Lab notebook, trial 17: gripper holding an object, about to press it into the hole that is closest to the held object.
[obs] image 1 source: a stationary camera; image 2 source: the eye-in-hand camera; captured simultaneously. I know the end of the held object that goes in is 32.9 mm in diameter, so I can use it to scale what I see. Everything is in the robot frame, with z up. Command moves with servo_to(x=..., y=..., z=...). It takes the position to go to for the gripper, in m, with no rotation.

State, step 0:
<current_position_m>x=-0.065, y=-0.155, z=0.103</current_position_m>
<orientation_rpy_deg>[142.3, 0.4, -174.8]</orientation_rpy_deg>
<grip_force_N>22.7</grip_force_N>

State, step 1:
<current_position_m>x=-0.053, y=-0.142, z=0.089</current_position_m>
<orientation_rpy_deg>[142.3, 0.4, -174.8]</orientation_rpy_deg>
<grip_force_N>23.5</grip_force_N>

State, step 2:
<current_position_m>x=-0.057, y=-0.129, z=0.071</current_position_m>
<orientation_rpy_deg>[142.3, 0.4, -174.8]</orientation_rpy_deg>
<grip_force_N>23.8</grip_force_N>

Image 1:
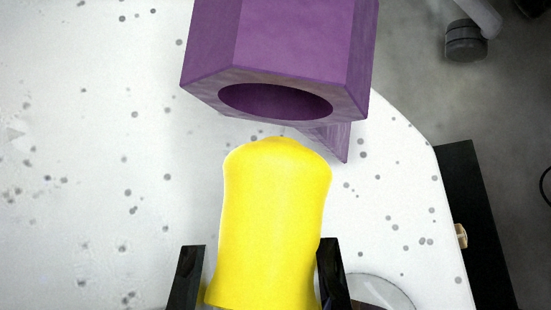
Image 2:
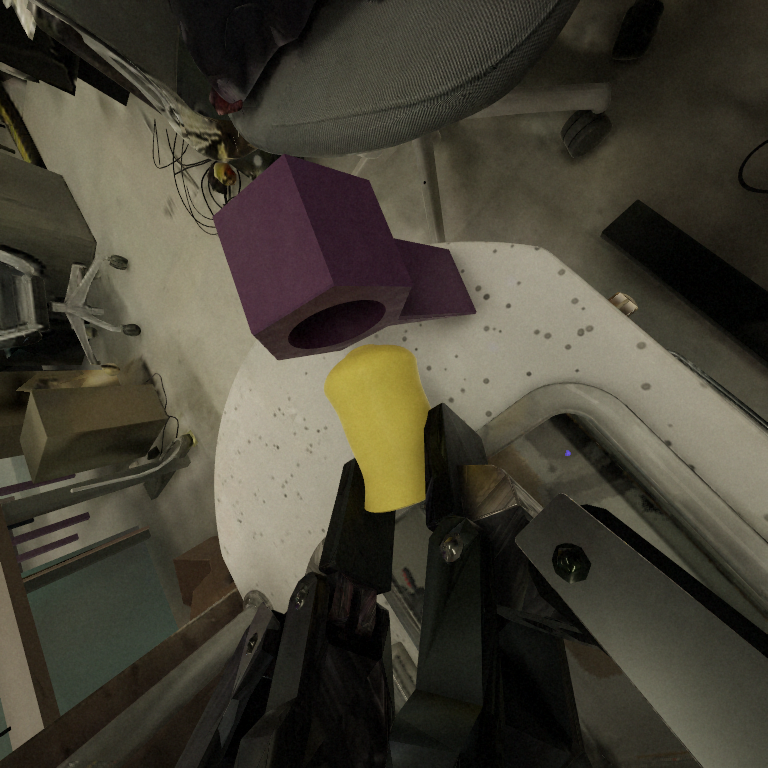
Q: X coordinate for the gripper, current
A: -0.057 m
